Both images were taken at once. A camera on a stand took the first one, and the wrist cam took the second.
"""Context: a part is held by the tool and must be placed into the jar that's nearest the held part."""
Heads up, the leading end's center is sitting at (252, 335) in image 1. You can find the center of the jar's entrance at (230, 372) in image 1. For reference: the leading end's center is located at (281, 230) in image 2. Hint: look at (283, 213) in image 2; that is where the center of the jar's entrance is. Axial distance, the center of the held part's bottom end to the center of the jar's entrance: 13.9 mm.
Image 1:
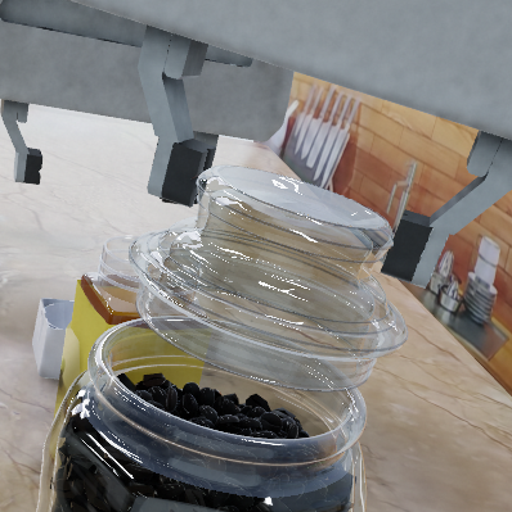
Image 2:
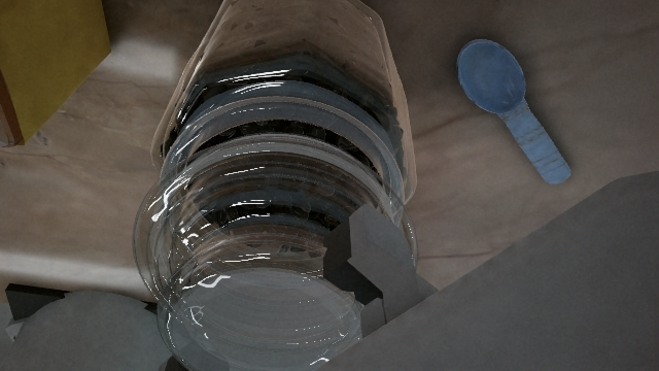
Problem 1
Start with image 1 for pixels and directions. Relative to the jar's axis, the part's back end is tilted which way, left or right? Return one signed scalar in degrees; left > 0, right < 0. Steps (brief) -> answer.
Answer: Leading end at (252, 335)
30 mm back along its center line: (281, 249)
If it were straight, that would be at (275, 249)
The difference has a component of 6.0 px right
At about 3.18 px/mm, that's 6.0 / 3.18 = 1.9 mm
Its back end leans asin(1.9 / 30) = 4° that way, so its leading end points left
=> -4

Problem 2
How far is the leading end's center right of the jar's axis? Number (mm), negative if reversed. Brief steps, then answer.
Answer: Leading end at (252, 335), jar at (230, 372)
Gap along the axis ≈ 13.9 mm
Pushed straight in, it lands at (242, 373)
Its miss has a component of 11.3 px right
Scale that way ≈ 2.95 px/mm
Offset = 11.3 / 2.95 = 3.8 mm
=> 3.8

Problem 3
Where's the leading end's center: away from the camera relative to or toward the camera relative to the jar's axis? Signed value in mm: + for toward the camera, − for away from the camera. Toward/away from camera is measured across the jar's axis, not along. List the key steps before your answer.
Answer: Image 1: leading end at (252, 335), jar at (230, 372)
Image 2: leading end at (281, 230), jar at (283, 213)
Let g be the gap along the axis, d the offset away from image 1's camera, and s the offset to the right in image 1
s ≈ 3.8 mm
In image 1 it looks 13.5 mm out along the axis: 0.91 g + 0.41 d = 13.5
In image 2 it looks 0.0 mm across the axis (right is positive): -0.88 d + 0.48 s = 0.0
Solving: g = 13.9 mm, d = 2.1 mm
=> -2.1

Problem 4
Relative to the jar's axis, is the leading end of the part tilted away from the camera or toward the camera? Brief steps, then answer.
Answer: Leading end at (252, 335)
30 mm back along its center line: (281, 249)
If it were straight, that would be at (275, 249)
The difference has a component of 1.4 px away from the camera
At about 0.89 px/mm, that's 1.4 / 0.89 = 1.6 mm
Its back end leans asin(1.6 / 30) = 3° that way, so its leading end points toward the camera
=> Toward

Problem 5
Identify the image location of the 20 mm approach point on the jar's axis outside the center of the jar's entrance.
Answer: (245, 318)

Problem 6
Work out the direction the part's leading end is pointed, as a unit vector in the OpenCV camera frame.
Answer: [-0.26, 0.84, 0.47]

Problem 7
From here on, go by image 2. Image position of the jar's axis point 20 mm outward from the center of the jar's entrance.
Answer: (279, 250)

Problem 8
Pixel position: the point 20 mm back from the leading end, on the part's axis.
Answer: (276, 269)

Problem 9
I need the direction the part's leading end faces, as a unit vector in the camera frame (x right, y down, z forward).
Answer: [-0.01, -0.56, 0.83]

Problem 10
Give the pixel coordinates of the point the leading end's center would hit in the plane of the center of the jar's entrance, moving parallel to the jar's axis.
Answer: (283, 205)

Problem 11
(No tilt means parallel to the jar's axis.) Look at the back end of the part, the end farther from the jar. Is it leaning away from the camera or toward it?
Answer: Toward it

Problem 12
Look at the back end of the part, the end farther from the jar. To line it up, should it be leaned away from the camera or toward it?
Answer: Away
